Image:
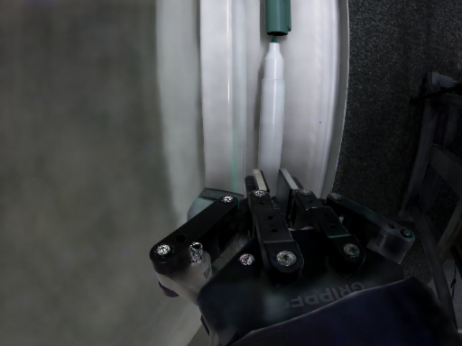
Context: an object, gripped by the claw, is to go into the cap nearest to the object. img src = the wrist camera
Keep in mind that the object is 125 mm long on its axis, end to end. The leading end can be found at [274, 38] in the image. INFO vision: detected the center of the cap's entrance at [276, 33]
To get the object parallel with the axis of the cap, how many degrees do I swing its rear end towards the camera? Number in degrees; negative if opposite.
0

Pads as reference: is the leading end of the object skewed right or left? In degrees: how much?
0°

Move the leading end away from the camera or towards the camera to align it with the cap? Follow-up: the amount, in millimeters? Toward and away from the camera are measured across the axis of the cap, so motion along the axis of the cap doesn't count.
Can't tell exactly from this view: somewhere between 6.0 mm towards and 7.0 mm away. I'd look again from closer, or from another side.

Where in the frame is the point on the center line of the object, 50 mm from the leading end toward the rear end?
[272, 107]

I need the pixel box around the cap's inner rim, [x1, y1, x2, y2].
[266, 31, 286, 35]

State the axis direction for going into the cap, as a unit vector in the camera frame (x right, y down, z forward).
[-0.01, -0.91, -0.42]

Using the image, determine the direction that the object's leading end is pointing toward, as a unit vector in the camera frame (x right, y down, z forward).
[0.00, -0.91, -0.41]

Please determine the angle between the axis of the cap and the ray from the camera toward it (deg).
77°

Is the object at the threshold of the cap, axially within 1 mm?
No

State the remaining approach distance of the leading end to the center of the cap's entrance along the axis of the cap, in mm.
3.6 mm

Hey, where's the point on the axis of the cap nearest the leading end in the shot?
[276, 38]

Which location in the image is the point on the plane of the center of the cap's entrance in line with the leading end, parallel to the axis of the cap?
[274, 33]

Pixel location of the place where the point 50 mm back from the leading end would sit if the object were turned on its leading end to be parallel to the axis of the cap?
[273, 107]
